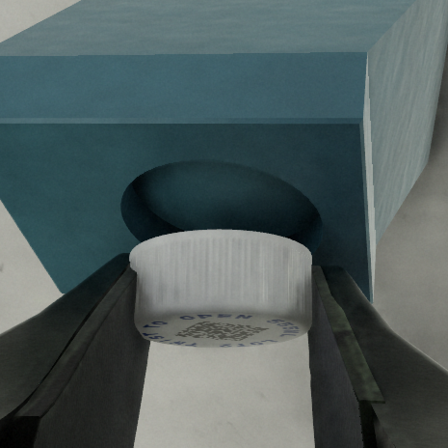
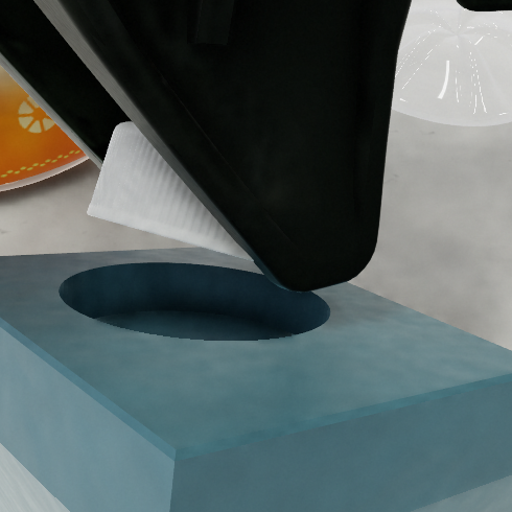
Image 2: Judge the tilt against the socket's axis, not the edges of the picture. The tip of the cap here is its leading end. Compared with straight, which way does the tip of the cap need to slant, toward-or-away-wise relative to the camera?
Away from the camera

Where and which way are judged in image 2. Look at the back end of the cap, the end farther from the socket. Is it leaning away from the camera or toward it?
Away

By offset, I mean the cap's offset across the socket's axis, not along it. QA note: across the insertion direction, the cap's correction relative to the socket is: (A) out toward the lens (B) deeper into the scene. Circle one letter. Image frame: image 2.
A

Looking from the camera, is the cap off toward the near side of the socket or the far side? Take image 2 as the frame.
Far side

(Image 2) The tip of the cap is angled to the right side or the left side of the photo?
It is angled to the left side.

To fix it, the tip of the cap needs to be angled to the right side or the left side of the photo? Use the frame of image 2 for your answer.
It needs to be angled to the right side.
